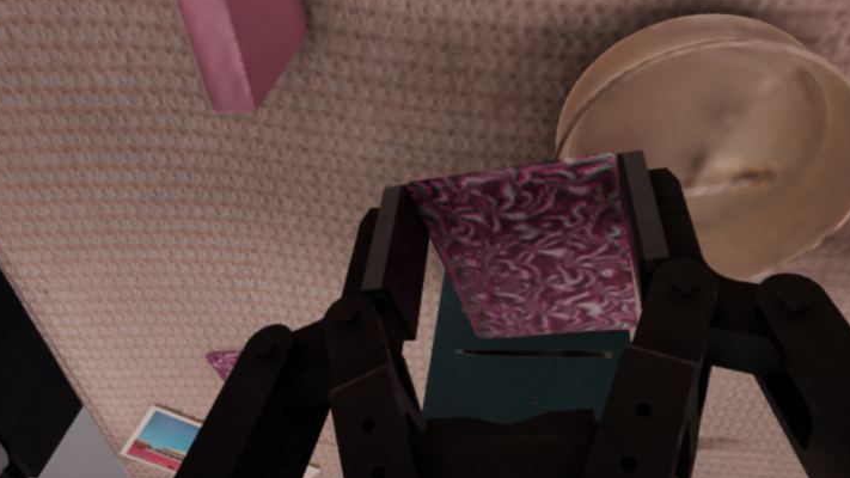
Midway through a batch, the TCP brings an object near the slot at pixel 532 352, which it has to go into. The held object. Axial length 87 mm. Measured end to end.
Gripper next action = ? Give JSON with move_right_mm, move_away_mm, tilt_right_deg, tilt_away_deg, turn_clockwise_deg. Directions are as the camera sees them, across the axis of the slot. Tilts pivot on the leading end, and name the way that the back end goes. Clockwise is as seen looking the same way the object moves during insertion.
{"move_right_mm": -9.2, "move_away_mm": 20.5, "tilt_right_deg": 8, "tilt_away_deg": 9, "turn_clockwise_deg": 0}

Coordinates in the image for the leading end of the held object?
(555, 333)

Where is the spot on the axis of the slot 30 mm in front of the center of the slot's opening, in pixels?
(530, 305)

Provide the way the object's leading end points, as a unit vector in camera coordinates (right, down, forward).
[0.25, 0.69, 0.68]

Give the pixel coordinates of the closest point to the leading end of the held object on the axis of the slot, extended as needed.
(529, 289)

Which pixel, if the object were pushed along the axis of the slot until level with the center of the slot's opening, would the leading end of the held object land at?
(556, 396)

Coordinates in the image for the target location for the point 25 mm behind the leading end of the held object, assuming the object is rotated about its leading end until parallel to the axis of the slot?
(555, 285)
